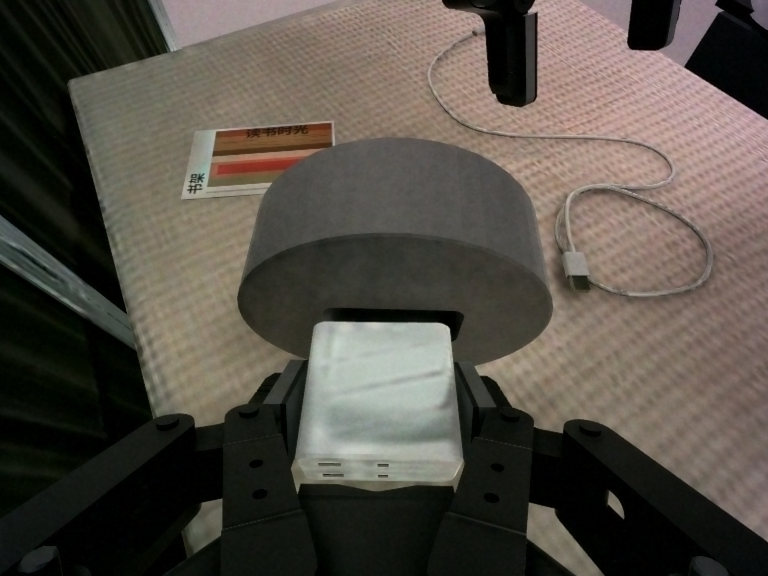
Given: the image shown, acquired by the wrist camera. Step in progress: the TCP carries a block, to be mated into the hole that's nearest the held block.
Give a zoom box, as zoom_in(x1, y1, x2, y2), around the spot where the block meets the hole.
zoom_in(240, 150, 590, 500)
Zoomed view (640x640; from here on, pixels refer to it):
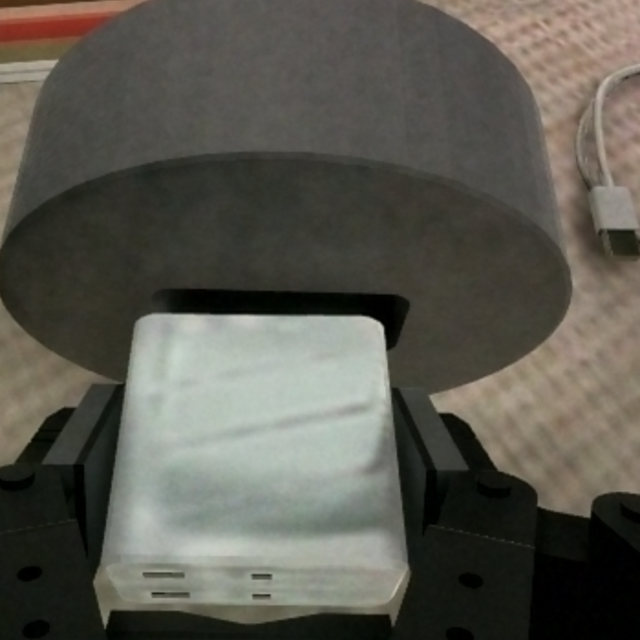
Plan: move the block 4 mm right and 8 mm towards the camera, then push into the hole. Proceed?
No. That move goes the wrong way. Swing the block's tail end 9° away from the camera, pivoting on its leading end. Move the block 4 mm right and 8 mm away from the camera. Then push it straight in.
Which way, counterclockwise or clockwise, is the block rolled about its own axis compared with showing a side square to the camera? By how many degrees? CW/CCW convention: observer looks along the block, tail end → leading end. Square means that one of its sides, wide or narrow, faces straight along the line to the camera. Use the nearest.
counterclockwise, 1°
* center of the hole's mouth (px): [279, 323]
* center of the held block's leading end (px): [259, 346]
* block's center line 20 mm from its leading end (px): [257, 431]
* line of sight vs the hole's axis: 65°
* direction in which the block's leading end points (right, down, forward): [0.01, -0.78, 0.63]
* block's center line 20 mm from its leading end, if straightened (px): [255, 436]
